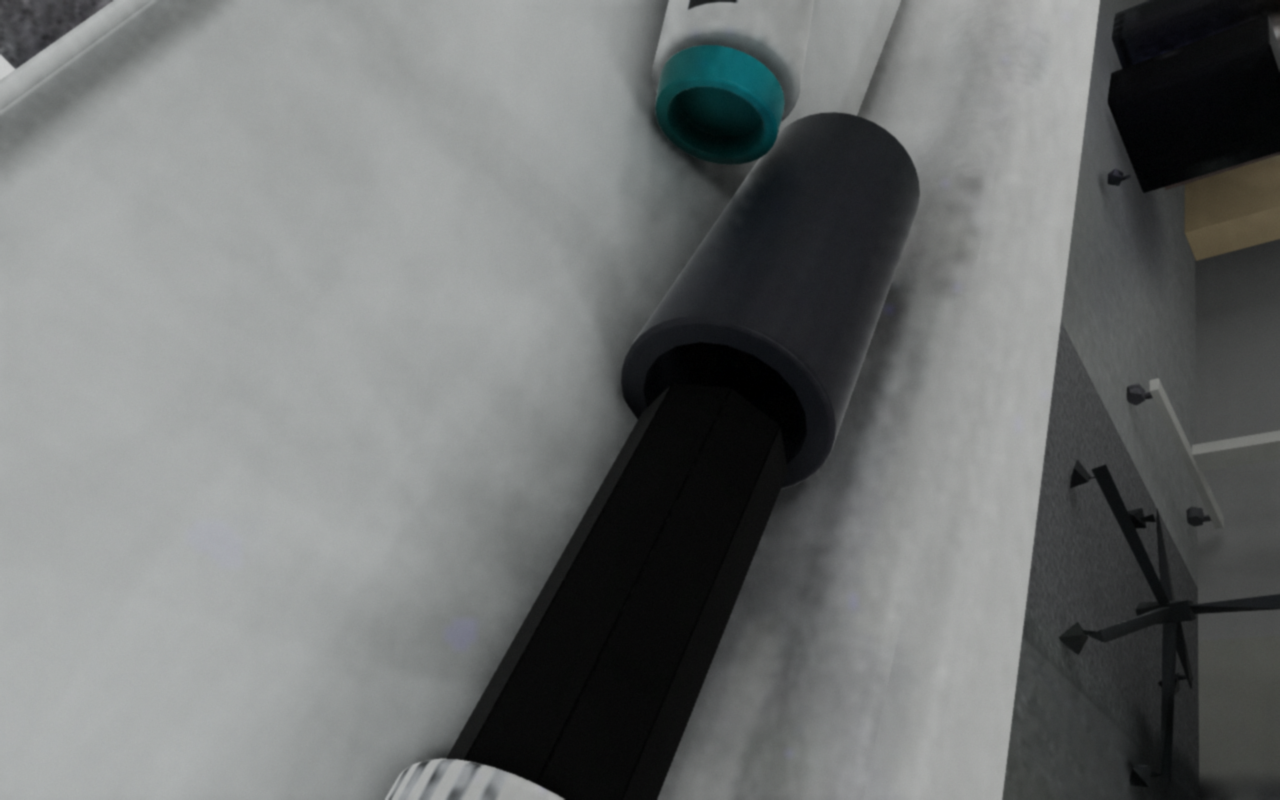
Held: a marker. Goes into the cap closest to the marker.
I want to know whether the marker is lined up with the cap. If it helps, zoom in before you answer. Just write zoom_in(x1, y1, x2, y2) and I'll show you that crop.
zoom_in(330, 100, 1030, 800)
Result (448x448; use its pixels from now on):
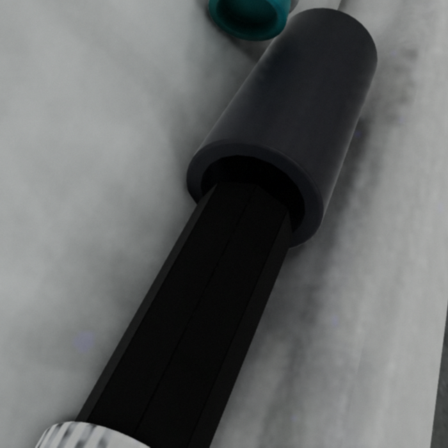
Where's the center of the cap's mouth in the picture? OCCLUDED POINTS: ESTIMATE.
(252, 197)
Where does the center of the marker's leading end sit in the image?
(245, 218)
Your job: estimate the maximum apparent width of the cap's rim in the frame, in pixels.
110 px
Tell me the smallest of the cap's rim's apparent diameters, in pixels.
76 px
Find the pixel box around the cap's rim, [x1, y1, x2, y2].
[202, 153, 305, 238]
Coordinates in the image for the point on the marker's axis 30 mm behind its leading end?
(157, 401)
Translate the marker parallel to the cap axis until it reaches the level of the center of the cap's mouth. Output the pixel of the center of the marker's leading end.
(252, 206)
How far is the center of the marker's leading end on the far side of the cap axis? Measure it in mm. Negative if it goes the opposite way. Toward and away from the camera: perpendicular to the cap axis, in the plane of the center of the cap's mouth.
1.6
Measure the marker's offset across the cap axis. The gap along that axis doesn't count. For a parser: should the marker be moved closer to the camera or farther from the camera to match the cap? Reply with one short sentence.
It should be moved closer to the camera.
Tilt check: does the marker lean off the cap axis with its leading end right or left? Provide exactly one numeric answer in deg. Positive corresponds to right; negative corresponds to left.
-1
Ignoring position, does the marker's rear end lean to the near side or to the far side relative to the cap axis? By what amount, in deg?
0°
